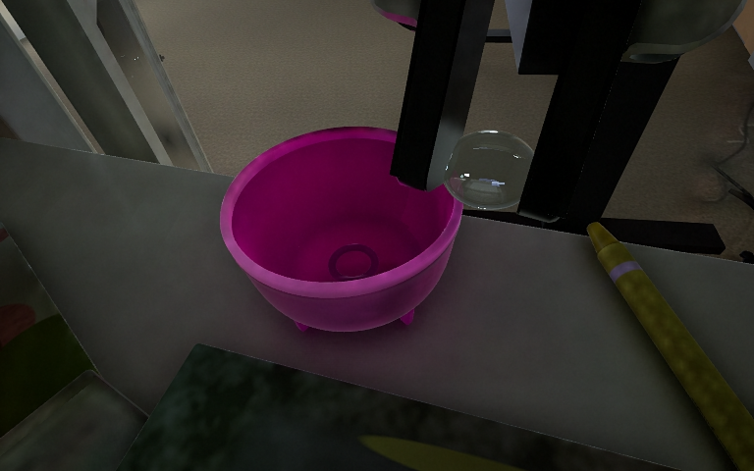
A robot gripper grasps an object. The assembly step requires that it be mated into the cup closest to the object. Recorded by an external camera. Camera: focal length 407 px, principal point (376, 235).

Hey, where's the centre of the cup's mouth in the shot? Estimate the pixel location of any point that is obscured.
(341, 191)

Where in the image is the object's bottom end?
(487, 178)

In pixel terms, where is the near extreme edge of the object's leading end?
(493, 214)

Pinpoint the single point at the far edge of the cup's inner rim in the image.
(350, 129)

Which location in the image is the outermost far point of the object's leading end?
(482, 146)

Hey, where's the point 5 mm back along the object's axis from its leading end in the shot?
(490, 162)

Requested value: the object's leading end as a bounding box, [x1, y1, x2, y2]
[443, 146, 533, 214]

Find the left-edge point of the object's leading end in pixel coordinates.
(442, 181)

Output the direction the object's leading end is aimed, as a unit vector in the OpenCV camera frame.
[0.13, 0.53, 0.84]

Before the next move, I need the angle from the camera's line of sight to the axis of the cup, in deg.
50

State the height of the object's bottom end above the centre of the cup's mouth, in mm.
8

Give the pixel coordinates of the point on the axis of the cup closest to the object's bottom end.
(336, 164)

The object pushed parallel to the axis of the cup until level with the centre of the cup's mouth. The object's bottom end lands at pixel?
(482, 207)

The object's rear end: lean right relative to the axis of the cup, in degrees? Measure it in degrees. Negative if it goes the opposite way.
-3

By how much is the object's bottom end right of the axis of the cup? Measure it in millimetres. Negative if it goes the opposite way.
33

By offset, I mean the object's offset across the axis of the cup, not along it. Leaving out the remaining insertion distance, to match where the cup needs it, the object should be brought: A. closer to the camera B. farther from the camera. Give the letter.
B

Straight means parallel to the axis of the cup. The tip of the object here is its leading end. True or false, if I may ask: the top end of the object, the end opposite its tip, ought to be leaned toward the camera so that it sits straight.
False

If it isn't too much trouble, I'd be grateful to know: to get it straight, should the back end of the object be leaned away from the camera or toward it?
Away
